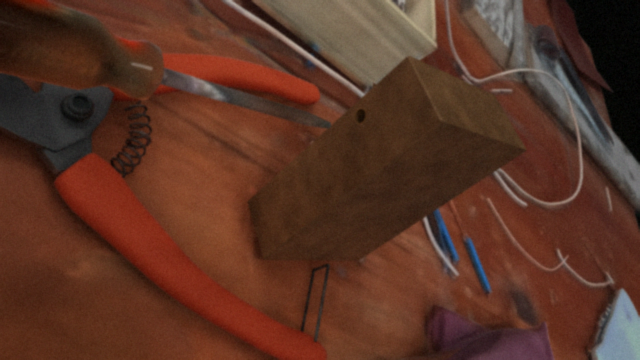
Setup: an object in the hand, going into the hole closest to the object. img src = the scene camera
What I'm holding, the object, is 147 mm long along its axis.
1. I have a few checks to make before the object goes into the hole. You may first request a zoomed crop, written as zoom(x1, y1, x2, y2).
zoom(250, 50, 390, 190)
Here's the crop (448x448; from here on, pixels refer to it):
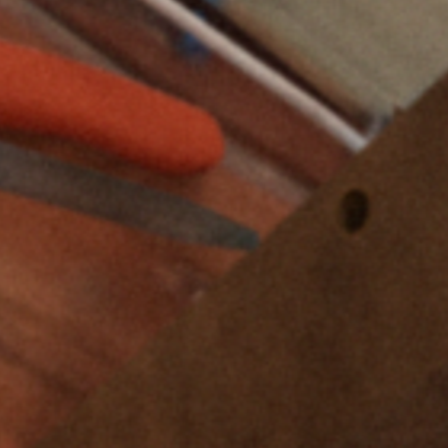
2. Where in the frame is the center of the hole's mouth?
(353, 211)
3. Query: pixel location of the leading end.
(251, 240)
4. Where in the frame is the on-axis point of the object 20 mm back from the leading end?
(114, 201)
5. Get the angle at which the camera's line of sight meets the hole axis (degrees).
43
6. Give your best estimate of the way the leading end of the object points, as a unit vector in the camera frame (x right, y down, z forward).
[0.69, 0.12, 0.71]
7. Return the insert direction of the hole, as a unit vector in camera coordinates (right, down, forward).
[0.71, 0.11, 0.70]
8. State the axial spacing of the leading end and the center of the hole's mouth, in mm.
15
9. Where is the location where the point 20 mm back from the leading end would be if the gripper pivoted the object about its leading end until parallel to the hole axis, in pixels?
(111, 204)
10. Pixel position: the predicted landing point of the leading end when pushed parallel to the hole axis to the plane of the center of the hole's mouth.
(342, 264)
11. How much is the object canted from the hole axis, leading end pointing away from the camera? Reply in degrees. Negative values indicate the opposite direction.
1
